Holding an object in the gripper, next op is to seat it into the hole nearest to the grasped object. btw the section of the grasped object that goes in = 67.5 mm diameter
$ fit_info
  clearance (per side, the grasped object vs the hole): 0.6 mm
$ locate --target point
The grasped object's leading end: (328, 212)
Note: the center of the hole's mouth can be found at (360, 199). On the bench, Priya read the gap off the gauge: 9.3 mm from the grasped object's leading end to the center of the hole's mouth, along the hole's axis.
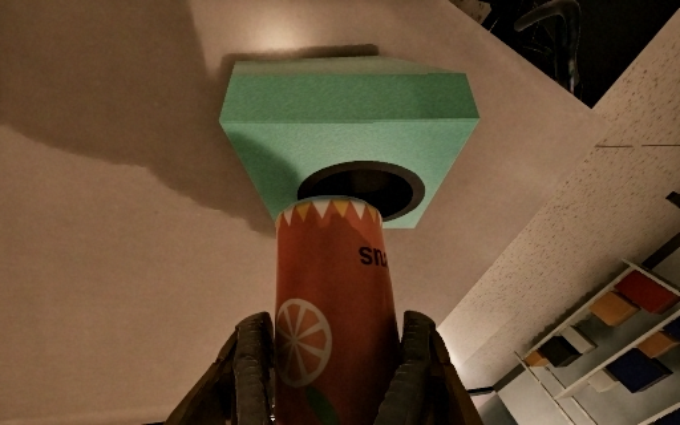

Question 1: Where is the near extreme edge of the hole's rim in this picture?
(363, 169)

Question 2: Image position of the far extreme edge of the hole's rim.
(358, 221)

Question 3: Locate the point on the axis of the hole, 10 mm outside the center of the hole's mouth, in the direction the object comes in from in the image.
(361, 212)

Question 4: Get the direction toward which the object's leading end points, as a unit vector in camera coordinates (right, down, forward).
[-0.08, -0.92, 0.38]

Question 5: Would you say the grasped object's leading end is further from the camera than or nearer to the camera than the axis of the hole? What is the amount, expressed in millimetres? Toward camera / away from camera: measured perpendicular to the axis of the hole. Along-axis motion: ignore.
0.0 mm

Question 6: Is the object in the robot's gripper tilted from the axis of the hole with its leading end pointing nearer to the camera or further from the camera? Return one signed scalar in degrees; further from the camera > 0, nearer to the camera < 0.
-5

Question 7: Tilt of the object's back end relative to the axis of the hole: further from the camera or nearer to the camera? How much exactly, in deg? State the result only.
5 degrees further

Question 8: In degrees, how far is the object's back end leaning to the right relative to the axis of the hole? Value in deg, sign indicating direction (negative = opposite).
4

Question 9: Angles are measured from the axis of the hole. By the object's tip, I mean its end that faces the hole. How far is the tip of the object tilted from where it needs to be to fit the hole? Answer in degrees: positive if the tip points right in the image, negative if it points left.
-4°
